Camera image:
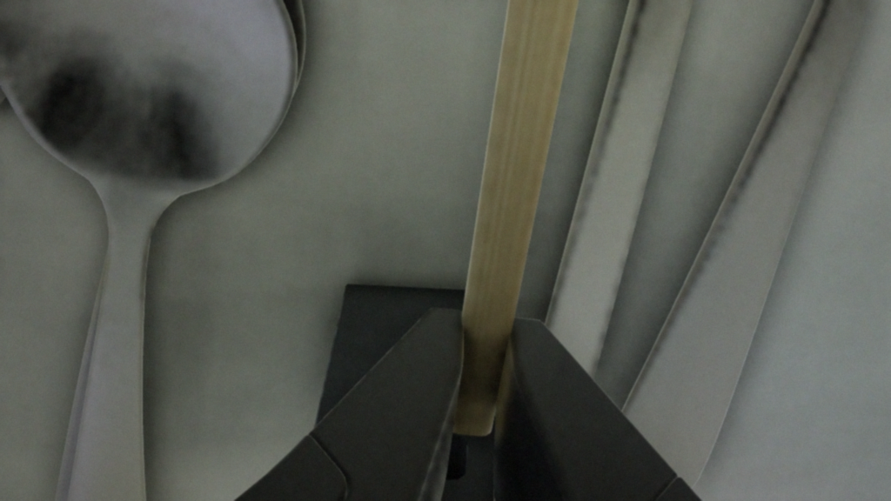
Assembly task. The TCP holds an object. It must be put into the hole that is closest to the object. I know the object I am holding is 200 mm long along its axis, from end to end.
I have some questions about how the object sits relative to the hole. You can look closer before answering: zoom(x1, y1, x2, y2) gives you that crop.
zoom(360, 230, 630, 500)
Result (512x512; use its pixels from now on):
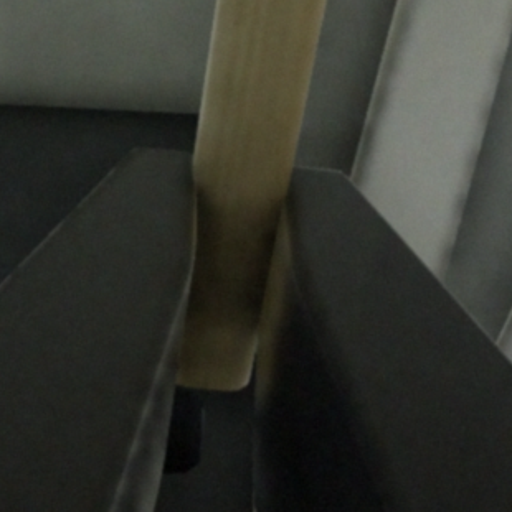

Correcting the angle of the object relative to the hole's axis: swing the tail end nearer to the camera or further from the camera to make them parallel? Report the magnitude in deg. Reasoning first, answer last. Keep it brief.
If it were straight, the object would be seen about 44° from end-on
It's seen about 38° from end-on
Its tail end leans 44 - 38 = 6° nearer to the camera, so its leading end points further from the camera
=> Further, 6 degrees

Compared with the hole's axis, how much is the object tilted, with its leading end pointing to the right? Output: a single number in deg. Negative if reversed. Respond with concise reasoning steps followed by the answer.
Leading end at [207, 360]
20 mm back along its center line: [242, 158]
If it were straight, that would be at [219, 130]
The difference has a component of 24.1 px to the right
At about 16.5 px/mm, that's 24.1 / 16.5 = 1.5 mm
Its tail end leans asin(1.5 / 20) = 4° that way, so its leading end points to the left
=> -4

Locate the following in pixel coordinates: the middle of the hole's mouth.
[147, 428]

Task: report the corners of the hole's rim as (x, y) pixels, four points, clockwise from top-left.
[95, 383], [206, 389], [202, 475], [85, 469]

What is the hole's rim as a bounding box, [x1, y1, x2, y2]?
[85, 383, 206, 475]

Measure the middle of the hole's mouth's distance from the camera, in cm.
13.2 cm

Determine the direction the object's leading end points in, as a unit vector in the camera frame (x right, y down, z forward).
[-0.09, 0.73, 0.68]

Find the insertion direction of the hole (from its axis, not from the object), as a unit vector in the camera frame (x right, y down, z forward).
[-0.02, 0.81, 0.59]

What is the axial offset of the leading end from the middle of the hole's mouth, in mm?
7.2 mm

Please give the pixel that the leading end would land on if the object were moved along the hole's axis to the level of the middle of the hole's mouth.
[203, 433]

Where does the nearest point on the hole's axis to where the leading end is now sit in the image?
[149, 355]
